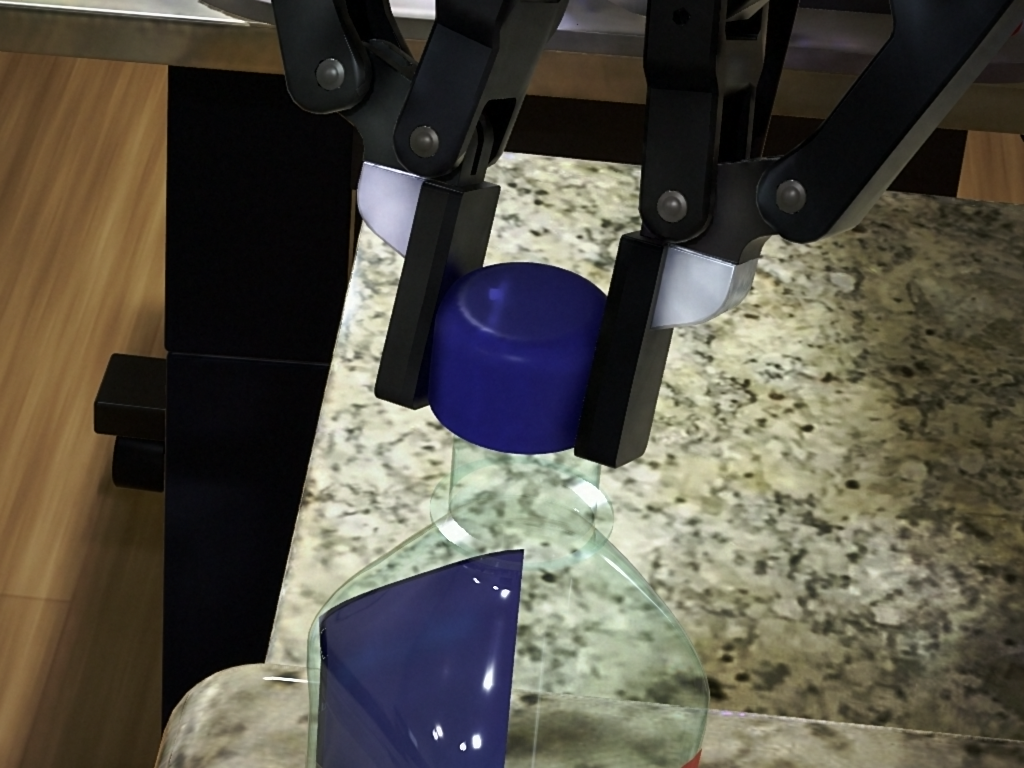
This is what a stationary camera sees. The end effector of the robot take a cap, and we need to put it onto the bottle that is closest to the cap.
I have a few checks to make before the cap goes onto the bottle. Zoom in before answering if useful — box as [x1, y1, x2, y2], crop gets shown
[320, 230, 620, 530]
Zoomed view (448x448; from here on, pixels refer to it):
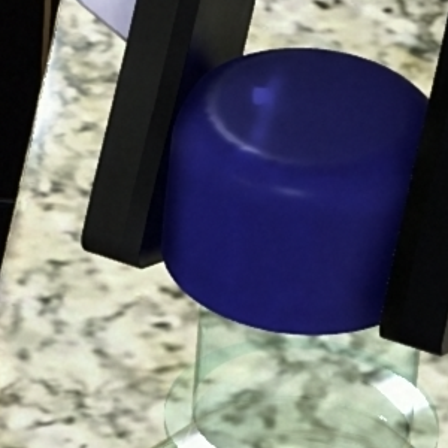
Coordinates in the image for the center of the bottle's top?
(310, 319)
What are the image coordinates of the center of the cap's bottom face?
(299, 255)
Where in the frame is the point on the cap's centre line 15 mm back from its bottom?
(309, 145)
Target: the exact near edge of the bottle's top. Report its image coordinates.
(305, 385)
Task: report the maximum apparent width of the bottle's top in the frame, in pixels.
226
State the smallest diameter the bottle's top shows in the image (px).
129
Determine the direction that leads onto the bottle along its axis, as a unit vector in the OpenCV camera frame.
[-0.07, 0.83, 0.56]
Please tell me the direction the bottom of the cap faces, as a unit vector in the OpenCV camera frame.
[-0.08, 0.82, 0.57]
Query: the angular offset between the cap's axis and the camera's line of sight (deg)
54.9
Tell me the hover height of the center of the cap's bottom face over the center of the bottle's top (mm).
7.2
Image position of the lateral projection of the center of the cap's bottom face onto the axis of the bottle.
(315, 266)
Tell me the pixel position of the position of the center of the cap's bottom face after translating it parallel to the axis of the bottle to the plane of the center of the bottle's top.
(294, 308)
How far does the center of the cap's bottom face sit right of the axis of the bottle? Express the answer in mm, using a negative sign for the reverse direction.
-2.0
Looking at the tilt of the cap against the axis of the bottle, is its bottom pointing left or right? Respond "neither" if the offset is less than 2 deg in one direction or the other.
neither
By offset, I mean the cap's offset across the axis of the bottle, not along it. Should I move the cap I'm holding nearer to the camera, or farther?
I should move it nearer.
